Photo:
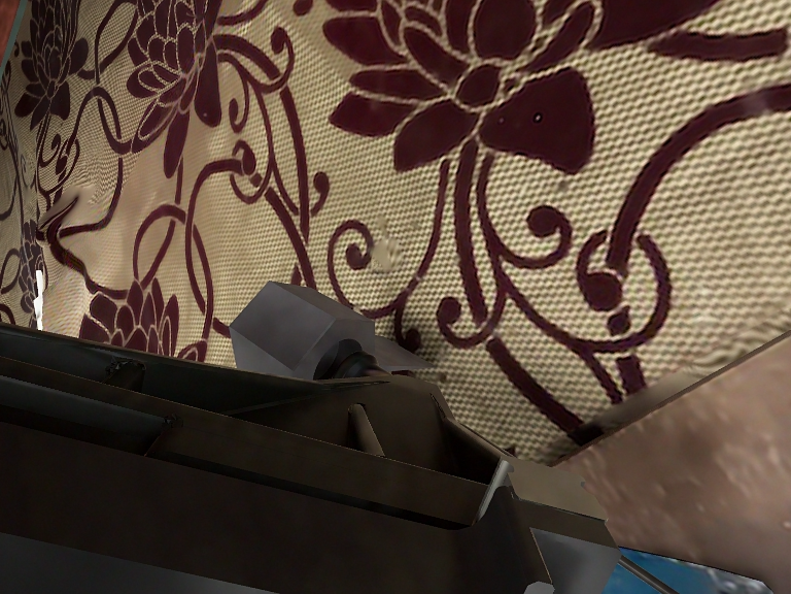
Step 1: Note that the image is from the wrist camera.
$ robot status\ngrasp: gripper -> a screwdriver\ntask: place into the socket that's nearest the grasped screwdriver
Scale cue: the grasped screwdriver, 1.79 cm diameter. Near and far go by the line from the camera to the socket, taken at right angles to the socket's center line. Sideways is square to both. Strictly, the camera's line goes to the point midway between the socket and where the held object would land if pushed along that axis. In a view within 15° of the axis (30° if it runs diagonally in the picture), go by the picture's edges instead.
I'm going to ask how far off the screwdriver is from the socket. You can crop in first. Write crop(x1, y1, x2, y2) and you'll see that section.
crop(280, 310, 390, 420)
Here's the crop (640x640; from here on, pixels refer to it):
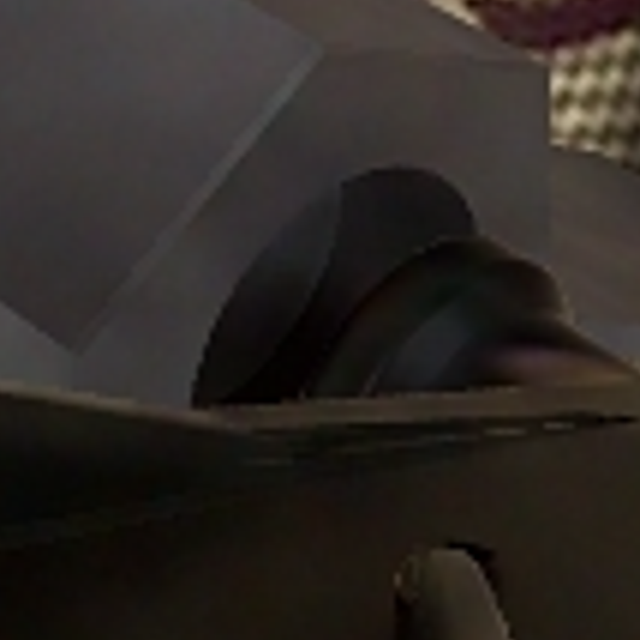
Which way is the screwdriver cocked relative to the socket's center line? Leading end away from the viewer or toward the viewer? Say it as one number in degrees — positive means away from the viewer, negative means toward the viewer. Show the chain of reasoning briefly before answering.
Leading end at (403, 377)
10 mm back along its center line: (540, 471)
If it were straight, that would be at (537, 464)
The difference has a component of 6.5 px away from the viewer
At about 10.09 px/mm, that's 6.5 / 10.09 = 0.6 mm
Its rear end leans asin(0.6 / 10) = 3° that way, so its leading end points toward the viewer
=> -3
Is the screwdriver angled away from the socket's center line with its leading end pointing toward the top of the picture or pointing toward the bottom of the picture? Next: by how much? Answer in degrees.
1 degree up
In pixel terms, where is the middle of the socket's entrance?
(340, 348)
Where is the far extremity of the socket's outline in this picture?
(432, 408)
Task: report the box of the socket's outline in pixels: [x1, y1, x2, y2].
[187, 166, 479, 528]
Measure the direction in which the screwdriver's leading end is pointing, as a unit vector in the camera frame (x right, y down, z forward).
[-0.76, -0.40, 0.51]
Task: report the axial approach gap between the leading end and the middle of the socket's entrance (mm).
4.7
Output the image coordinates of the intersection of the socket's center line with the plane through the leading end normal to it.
(399, 387)
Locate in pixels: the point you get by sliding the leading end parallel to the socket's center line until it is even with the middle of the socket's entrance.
(343, 339)
